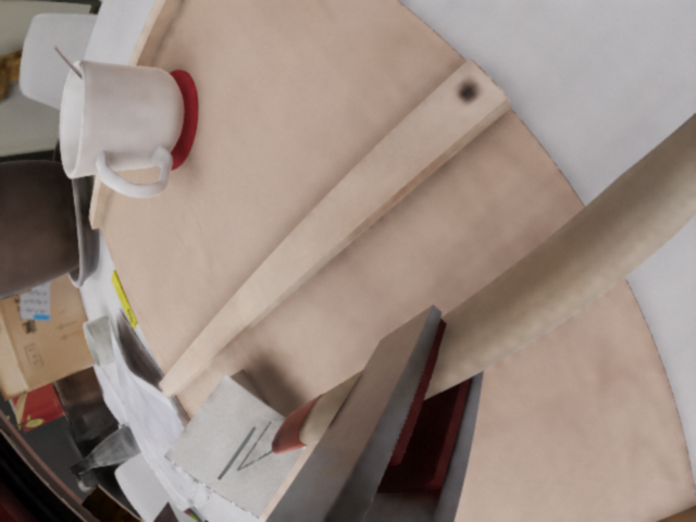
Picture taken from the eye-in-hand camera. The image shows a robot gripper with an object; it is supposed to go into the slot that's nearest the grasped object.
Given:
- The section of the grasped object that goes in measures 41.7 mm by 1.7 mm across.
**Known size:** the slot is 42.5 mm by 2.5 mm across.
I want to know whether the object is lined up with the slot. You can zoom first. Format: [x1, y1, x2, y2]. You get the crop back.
[150, 312, 360, 522]
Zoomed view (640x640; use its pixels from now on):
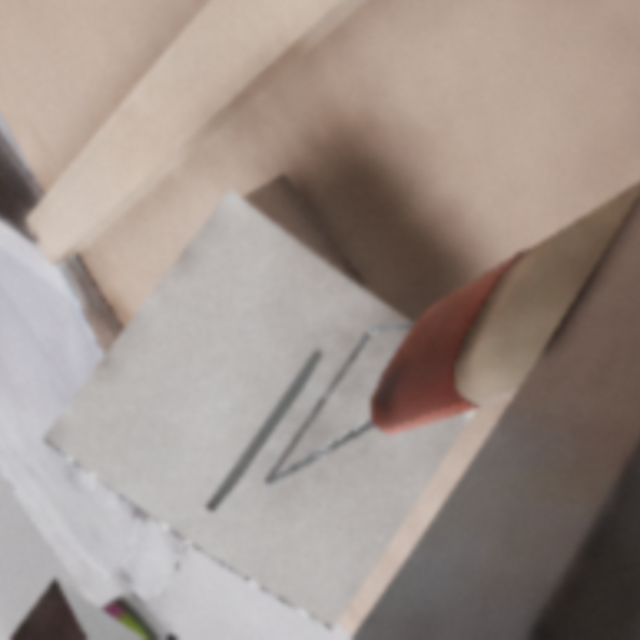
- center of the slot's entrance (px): (265, 431)
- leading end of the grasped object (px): (318, 405)
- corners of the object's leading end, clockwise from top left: (367, 329), (371, 333), (267, 484), (262, 480)
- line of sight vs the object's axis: 21 degrees
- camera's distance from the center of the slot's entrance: 22.4 cm

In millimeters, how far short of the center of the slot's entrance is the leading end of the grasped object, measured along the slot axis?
Unclear from nearly end-on: probably 1 to 24 mm. A look from the side would settle it.
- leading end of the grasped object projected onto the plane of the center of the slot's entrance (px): (312, 402)

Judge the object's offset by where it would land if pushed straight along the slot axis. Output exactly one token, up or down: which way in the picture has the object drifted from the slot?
up

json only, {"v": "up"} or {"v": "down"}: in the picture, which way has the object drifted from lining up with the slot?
{"v": "up"}

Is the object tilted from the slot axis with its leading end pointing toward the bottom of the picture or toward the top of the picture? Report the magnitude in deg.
12 degrees down

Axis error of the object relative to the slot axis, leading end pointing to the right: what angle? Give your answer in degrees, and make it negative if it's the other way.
-9

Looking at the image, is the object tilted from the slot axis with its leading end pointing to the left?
yes
